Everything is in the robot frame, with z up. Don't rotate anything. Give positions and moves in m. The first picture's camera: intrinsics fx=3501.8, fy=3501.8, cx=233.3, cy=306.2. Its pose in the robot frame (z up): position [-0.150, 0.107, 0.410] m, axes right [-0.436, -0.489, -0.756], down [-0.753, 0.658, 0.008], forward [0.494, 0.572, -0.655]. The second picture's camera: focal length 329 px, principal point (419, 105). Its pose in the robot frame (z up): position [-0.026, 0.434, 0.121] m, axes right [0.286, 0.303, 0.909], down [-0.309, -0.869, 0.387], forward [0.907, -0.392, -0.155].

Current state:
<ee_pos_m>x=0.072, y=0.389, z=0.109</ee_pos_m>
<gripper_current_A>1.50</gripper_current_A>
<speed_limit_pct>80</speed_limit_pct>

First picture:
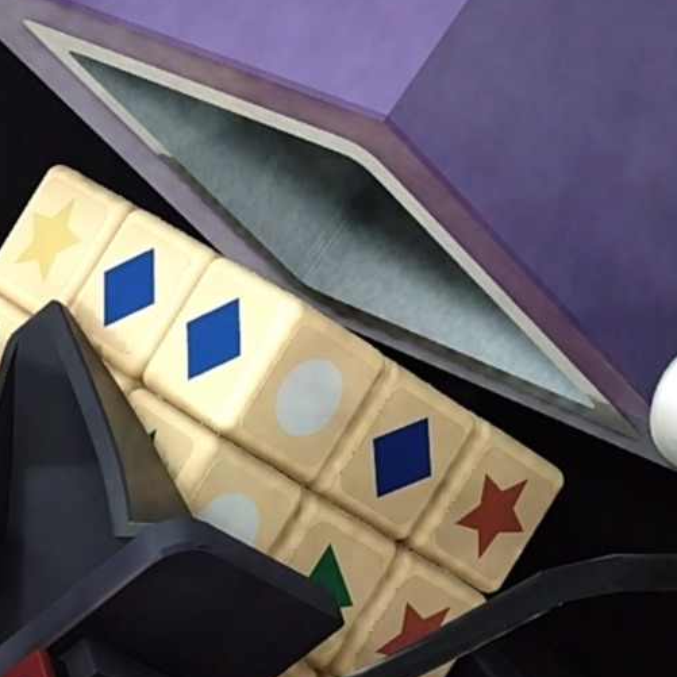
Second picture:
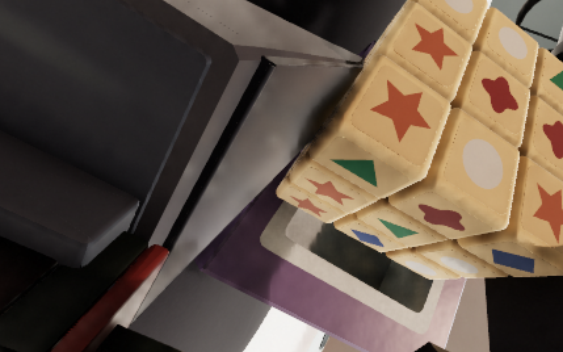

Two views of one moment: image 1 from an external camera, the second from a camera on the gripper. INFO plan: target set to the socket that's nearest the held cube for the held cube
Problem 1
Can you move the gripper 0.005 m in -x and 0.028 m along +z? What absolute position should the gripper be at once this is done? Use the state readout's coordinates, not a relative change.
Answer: x=0.067, y=0.389, z=0.137
